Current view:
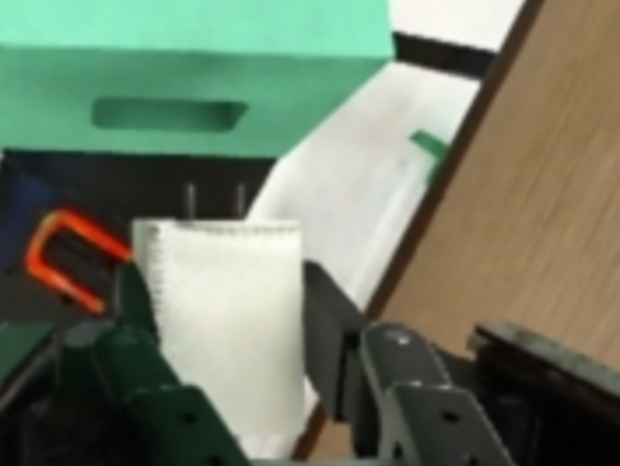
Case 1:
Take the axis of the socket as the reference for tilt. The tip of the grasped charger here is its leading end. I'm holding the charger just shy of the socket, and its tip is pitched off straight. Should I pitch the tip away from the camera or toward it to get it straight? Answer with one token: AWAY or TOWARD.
AWAY

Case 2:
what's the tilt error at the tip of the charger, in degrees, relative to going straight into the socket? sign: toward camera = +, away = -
+11°

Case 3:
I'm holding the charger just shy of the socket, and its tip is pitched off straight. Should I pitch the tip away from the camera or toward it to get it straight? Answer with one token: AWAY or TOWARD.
AWAY

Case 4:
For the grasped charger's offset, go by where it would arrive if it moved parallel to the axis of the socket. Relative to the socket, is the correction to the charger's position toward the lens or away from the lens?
Away from the lens

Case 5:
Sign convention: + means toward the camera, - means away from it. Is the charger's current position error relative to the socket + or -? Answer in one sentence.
The error is +.

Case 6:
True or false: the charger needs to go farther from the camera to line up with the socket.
True

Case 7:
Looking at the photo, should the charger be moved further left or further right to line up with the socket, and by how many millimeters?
Further left, 11.9 mm
